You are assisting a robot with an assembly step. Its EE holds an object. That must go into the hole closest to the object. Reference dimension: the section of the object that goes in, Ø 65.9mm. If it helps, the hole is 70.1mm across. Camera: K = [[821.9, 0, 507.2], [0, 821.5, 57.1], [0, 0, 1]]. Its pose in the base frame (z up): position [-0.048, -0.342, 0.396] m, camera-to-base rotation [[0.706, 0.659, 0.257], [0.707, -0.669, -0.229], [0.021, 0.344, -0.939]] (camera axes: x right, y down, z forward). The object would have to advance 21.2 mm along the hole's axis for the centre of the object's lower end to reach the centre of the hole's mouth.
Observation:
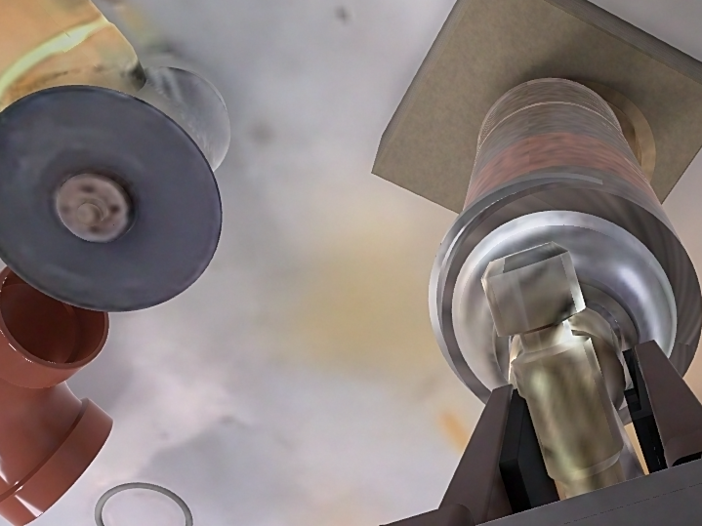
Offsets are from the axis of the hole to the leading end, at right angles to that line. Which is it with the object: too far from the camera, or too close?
Too close to the camera, 17.9 mm.
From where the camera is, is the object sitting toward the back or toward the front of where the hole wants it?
front
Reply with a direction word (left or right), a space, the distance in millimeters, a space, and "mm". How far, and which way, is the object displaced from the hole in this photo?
left 7.7 mm
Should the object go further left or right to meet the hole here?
right
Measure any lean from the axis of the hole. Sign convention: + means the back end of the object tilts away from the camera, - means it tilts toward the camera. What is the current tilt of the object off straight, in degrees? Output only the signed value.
-13
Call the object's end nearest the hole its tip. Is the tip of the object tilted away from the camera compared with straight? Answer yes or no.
yes
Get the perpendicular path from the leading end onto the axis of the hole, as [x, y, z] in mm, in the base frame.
[19.1, -3.9, 0.0]
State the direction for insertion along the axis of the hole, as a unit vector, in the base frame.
[0.00, 0.00, -1.00]
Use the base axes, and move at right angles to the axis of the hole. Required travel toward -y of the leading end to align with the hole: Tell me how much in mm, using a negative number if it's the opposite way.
3.9
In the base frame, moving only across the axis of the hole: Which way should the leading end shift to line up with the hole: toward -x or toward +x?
+x
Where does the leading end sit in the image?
(550, 150)
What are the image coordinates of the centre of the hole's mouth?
(569, 160)
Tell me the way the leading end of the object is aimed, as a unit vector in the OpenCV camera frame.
[0.02, -0.13, 0.99]
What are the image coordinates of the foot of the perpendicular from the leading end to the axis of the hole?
(573, 181)
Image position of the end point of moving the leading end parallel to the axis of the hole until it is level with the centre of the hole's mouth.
(547, 129)
